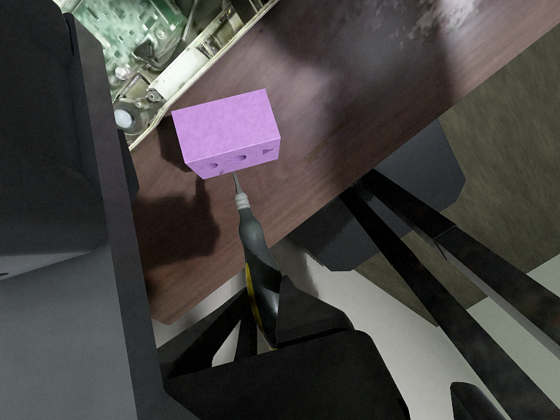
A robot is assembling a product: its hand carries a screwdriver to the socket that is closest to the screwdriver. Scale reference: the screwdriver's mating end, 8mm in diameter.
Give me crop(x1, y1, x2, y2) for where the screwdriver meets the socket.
crop(180, 120, 280, 220)
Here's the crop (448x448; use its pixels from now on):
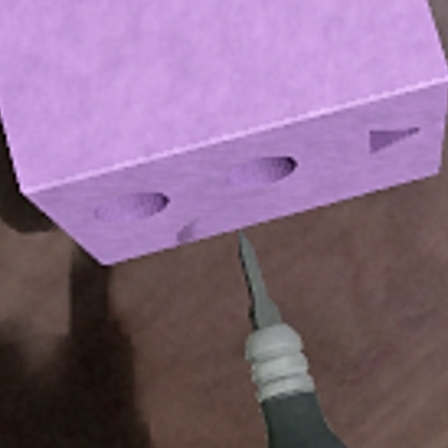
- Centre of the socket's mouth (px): (261, 172)
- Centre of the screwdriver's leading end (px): (240, 230)
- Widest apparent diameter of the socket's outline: 74 px
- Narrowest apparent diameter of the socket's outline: 28 px
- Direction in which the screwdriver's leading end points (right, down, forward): [-0.29, -0.95, 0.11]
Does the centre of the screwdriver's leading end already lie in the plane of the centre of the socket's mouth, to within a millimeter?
No
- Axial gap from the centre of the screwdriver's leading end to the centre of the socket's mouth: 8.5 mm
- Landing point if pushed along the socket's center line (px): (224, 174)
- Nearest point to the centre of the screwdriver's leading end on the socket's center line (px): (277, 227)
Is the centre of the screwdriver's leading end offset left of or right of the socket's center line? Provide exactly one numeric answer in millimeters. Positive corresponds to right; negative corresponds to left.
-5.1
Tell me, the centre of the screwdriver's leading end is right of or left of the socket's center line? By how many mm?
Left, 5.1 mm
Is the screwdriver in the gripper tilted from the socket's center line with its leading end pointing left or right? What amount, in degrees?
0°
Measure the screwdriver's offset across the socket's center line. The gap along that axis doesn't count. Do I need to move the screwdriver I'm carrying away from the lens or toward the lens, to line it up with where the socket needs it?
I need to move it away from the lens.
